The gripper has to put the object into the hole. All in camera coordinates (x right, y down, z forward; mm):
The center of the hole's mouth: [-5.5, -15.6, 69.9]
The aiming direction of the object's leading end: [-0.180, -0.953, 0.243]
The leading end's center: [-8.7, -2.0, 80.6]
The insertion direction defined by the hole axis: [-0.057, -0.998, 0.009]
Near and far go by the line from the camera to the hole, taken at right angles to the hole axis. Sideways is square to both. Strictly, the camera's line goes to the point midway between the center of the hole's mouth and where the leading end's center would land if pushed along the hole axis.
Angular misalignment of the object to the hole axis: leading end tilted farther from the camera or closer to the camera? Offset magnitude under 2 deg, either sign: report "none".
Farther
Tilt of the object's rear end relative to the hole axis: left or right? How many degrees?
Right, 6.0 deg
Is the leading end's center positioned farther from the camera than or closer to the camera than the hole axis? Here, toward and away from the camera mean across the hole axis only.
Farther
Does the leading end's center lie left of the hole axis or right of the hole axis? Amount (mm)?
Left, 3.1 mm
